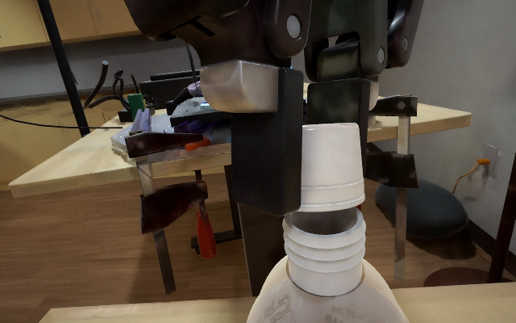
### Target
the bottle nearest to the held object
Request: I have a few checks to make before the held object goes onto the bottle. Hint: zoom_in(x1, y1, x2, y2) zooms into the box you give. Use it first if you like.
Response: zoom_in(250, 80, 420, 250)
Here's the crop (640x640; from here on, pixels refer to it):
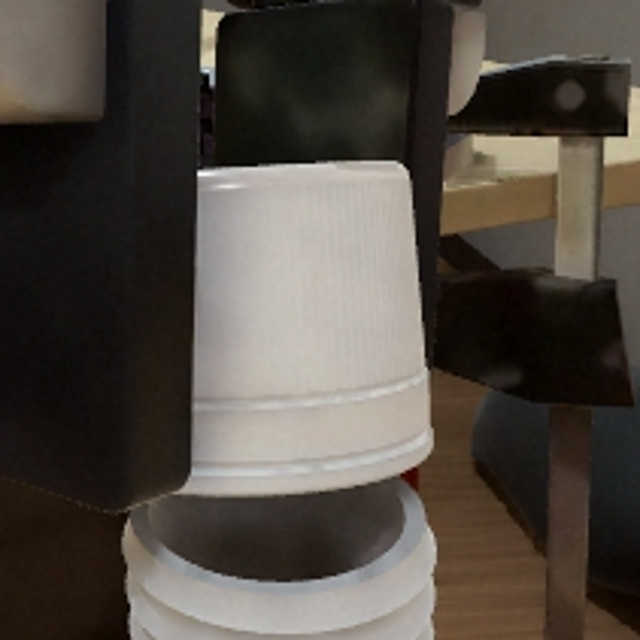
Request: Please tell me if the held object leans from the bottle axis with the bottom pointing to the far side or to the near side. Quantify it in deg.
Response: 14 degrees to the near side
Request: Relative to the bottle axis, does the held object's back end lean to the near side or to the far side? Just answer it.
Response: Far side
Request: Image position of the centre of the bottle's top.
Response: (273, 508)
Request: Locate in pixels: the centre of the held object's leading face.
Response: (231, 443)
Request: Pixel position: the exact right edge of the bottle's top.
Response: (426, 508)
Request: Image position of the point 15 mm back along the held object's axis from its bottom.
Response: (226, 270)
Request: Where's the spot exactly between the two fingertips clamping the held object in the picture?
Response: (198, 426)
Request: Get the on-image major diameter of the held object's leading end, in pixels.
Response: 387
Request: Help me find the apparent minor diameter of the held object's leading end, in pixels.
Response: 94
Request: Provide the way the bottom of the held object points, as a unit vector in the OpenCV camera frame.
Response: [0.05, 0.99, 0.11]
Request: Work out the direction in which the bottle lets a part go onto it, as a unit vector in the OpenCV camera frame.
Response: [0.11, 0.93, 0.34]
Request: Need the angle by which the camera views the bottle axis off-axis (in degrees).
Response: 59
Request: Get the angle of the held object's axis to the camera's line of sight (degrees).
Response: 76
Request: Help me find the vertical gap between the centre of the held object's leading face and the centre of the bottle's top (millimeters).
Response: 6
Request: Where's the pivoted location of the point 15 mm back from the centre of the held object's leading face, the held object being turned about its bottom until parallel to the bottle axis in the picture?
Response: (224, 279)
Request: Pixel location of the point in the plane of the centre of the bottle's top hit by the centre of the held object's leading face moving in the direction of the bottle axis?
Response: (234, 505)
